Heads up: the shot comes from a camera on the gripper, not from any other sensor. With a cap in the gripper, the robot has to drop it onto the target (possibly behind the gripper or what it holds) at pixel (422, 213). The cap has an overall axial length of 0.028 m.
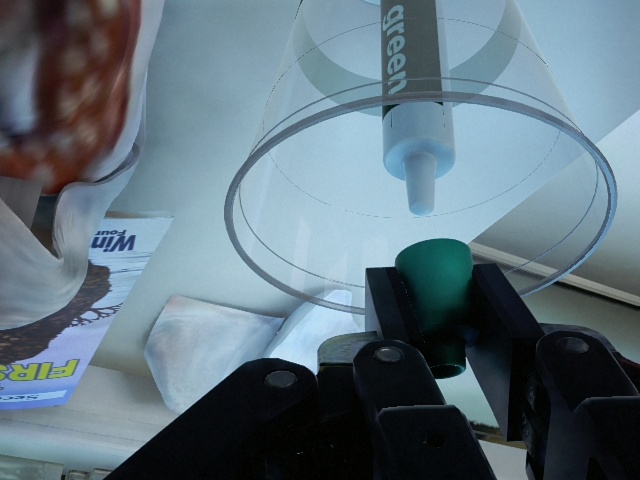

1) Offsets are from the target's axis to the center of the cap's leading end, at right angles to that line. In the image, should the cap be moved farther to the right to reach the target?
No

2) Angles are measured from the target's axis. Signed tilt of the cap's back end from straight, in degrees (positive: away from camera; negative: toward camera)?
+4°

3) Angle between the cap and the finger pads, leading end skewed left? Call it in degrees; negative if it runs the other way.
-2

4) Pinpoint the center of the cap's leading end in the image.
(432, 255)

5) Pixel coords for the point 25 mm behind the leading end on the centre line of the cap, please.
(441, 360)

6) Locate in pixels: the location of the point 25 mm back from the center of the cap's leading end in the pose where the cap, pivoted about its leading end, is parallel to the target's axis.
(438, 357)

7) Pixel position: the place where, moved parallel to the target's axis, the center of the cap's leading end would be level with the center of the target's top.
(429, 212)
